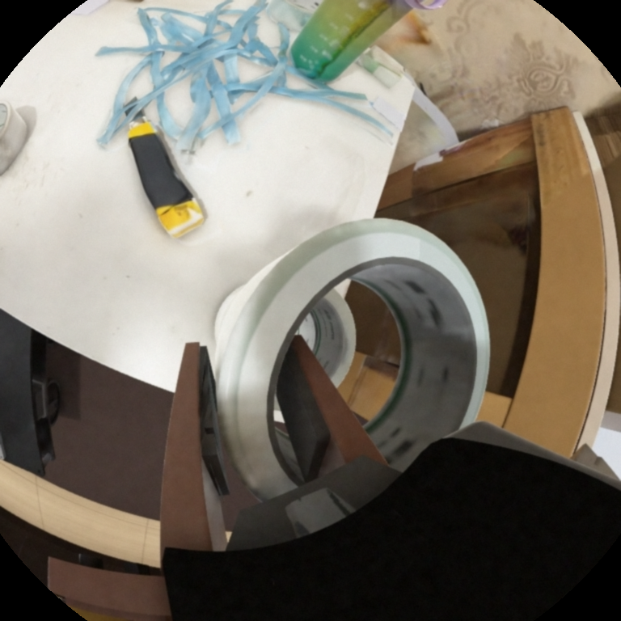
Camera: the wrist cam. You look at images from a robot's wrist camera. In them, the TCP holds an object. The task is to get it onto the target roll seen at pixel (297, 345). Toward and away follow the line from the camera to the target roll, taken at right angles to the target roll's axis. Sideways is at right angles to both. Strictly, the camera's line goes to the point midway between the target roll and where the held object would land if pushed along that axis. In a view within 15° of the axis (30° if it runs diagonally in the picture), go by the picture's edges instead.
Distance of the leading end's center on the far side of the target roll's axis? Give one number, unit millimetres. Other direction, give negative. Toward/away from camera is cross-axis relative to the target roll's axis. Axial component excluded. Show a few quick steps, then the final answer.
Leading end at (334, 363), target roll at (297, 345)
Gap along the axis ≈ 79.3 mm
Pushed straight on, it lands at (278, 336)
Its miss has a component of 20.9 px towards the camera
Scale that way ≈ 1.26 px/mm
Offset = 20.9 / 1.26 = 16.6 mm
Answer: -16.6
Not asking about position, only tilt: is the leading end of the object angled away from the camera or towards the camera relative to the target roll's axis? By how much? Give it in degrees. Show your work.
If it were straight, the object would be seen about 34° from end-on
It's seen about 29° from end-on
Its rear end leans 34 - 29 = 5° towards the camera, so its leading end points away from the camera
Answer: Away, 5 deg
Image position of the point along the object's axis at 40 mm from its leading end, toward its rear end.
(389, 389)
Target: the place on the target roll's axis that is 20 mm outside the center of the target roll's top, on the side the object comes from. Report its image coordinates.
(308, 351)
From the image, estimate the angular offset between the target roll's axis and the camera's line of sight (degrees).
25 deg
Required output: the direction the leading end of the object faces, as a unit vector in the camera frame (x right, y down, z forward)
[-0.36, -0.03, 0.93]
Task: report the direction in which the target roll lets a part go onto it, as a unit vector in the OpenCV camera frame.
[-0.43, -0.06, 0.90]
